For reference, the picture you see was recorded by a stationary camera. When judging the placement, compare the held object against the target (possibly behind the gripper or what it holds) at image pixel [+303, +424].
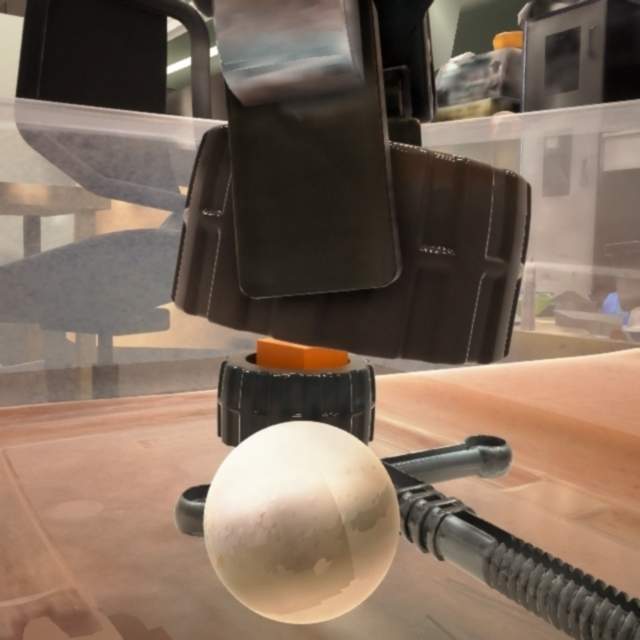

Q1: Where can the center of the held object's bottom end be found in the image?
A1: [338, 328]

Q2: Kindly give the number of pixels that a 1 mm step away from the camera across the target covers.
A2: 1.2

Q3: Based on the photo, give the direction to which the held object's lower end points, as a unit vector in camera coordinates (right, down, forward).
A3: [-0.16, 0.98, 0.11]

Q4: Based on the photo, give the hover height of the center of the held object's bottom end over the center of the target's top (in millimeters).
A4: 18.1 mm

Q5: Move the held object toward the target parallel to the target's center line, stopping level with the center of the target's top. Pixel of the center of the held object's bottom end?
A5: [336, 426]

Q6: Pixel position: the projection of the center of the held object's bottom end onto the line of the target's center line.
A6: [305, 327]

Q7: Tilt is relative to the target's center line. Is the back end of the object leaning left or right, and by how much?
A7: Right, 8.3°

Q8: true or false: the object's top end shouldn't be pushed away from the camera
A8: false

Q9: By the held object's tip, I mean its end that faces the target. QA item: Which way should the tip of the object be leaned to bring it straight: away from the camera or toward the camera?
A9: The tip should be leaned 2.1° toward the camera.
